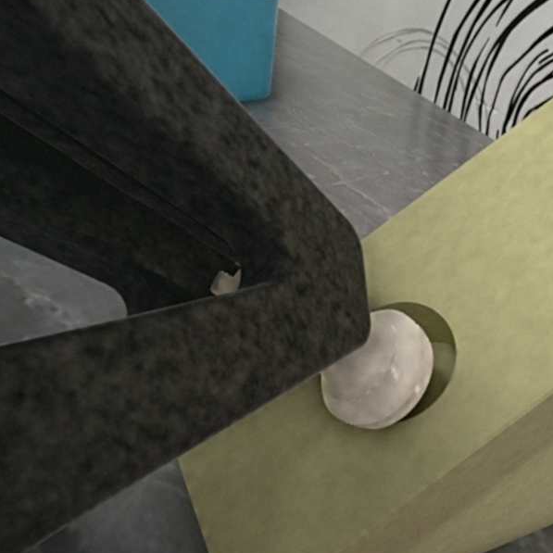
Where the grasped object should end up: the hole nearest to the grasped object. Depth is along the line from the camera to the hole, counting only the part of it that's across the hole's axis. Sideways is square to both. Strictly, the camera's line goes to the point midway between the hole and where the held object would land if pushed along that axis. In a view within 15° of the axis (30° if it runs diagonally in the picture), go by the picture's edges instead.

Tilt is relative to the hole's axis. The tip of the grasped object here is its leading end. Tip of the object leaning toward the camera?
Yes

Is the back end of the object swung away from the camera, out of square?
Yes

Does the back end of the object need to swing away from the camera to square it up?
No

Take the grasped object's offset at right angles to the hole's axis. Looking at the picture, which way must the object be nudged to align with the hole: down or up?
Up

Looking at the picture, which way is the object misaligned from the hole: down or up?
Down

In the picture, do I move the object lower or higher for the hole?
Move it higher in the picture.

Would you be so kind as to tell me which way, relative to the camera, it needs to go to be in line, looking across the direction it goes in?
Away from the camera

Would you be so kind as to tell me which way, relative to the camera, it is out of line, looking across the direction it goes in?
Toward the camera
